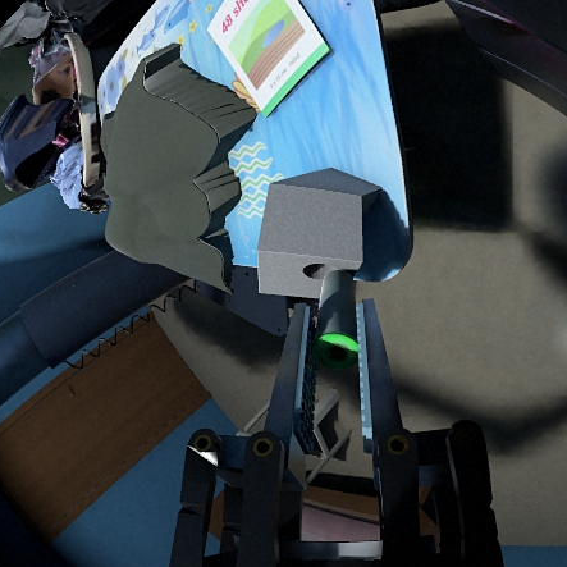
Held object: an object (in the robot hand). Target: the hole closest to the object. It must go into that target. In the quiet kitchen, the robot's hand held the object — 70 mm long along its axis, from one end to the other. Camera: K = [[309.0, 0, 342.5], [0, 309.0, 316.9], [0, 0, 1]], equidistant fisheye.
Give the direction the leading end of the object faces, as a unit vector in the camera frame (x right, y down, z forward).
[0.01, -0.53, 0.85]
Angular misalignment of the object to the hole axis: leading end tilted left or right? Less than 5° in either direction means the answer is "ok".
ok
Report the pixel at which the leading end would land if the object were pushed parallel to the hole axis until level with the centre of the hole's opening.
(338, 272)
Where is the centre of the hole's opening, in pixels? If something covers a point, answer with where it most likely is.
(321, 271)
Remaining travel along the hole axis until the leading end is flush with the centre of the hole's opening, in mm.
7 mm
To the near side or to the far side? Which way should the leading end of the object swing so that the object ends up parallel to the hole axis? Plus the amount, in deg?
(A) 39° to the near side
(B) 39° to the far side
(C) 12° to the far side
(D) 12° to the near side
A
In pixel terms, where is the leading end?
(338, 282)
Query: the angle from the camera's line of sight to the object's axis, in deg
26
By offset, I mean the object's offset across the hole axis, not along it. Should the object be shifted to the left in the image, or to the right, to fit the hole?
It should be shifted to the left.
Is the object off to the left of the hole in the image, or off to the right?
It's off to the right.
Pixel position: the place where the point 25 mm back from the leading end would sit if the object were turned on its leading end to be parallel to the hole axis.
(337, 321)
